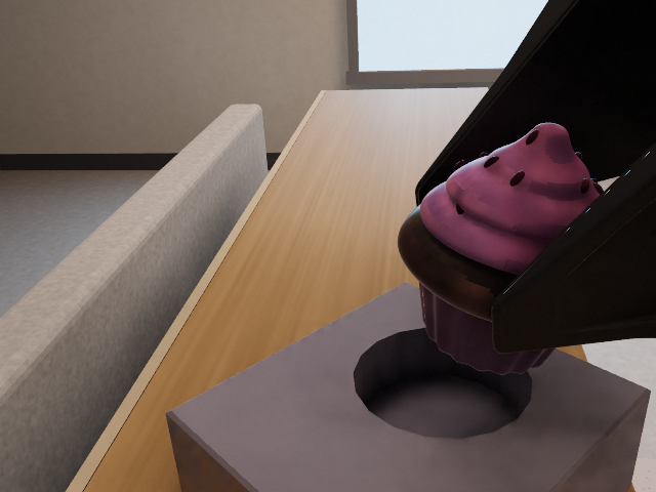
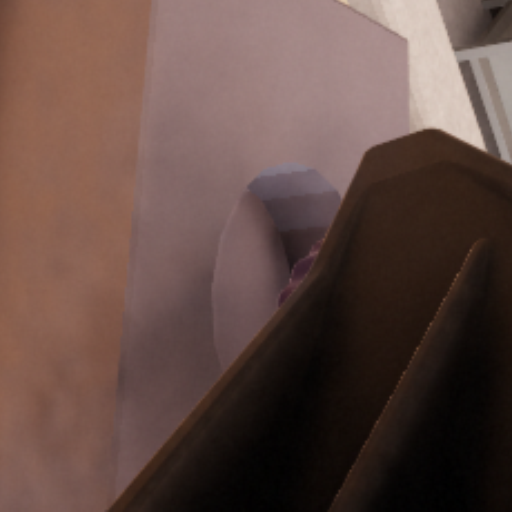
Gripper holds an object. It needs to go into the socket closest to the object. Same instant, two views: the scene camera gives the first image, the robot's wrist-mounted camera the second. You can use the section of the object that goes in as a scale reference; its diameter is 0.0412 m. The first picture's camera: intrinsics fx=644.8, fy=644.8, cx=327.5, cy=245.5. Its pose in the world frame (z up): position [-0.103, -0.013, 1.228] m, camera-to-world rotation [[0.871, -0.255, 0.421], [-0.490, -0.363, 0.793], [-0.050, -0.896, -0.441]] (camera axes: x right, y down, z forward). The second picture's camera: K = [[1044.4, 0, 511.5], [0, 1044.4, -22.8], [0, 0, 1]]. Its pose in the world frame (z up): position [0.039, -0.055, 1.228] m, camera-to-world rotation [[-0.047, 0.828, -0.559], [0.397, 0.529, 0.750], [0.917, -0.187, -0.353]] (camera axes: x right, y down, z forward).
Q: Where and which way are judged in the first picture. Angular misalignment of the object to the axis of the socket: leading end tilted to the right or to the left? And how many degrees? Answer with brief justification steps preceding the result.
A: Leading end at (484, 335)
50 mm back along its center line: (539, 153)
If it were straight, that would be at (497, 146)
The difference has a component of 42.0 px to the right
At about 4.74 px/mm, that's 42.0 / 4.74 = 8.9 mm
Its tail end leans asin(8.9 / 50) = 10° that way, so its leading end points to the left
Answer: 10° left
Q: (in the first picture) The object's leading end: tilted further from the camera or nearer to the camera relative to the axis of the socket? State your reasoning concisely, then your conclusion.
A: If it were straight, the object would be seen about 56° from end-on
It's seen about 55° from end-on
Its tail end leans 56 - 55 = 1° nearer to the camera, so its leading end points further from the camera
Answer: further
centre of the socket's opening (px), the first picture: (440, 376)
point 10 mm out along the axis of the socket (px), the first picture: (442, 345)
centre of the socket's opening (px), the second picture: (298, 297)
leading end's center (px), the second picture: (338, 335)
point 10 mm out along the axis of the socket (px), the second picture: (348, 293)
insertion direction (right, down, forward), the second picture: [-0.92, 0.19, 0.35]
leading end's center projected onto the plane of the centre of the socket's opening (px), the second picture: (270, 341)
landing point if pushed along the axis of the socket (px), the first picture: (481, 376)
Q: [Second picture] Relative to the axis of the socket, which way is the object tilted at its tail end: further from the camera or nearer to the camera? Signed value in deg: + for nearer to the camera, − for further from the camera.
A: 10
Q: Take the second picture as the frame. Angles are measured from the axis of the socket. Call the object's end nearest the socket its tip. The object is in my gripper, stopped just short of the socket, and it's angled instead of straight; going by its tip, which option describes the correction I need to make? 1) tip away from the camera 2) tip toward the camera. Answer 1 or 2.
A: 2
